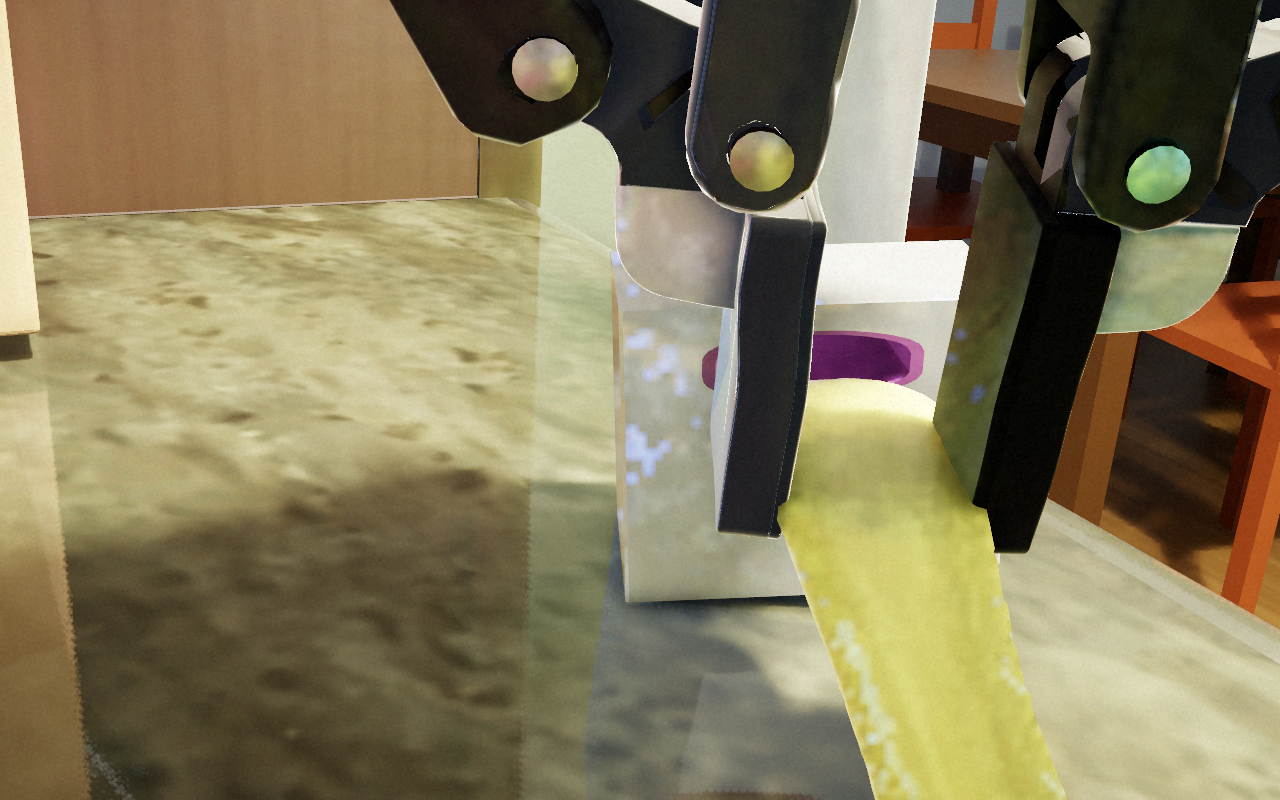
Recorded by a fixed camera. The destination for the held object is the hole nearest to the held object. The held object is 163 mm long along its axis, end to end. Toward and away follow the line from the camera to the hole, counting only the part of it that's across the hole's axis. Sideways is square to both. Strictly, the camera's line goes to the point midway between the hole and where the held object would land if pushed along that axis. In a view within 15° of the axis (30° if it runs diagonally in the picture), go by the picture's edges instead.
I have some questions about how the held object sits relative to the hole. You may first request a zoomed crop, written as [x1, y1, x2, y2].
[670, 180, 1220, 730]
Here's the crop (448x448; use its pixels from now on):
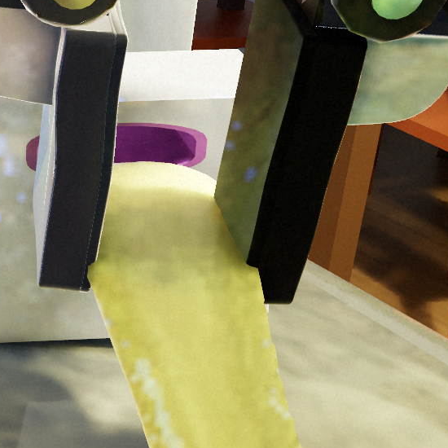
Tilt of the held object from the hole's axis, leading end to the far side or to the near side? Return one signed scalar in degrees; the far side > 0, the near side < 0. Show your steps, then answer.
If it were straight, the held object would be seen about 24° from end-on
It's seen about 21° from end-on
Its tail end leans 24 - 21 = 3° to the near side, so its leading end points to the far side
Final answer: 3
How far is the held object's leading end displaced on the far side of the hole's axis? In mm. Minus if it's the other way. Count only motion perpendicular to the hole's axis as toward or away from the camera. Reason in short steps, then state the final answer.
Leading end at (135, 167), hole at (116, 151)
Gap along the axis ≈ 17.2 mm
Pushed straight in, it lands at (116, 132)
Its miss has a component of 16.6 px to the near side
Scale that way ≈ 5.39 px/mm
Offset = 16.6 / 5.39 = 3.1 mm
Final answer: -3.1
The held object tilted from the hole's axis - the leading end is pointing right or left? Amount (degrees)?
2 degrees right
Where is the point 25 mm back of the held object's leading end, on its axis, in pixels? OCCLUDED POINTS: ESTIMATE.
(162, 228)
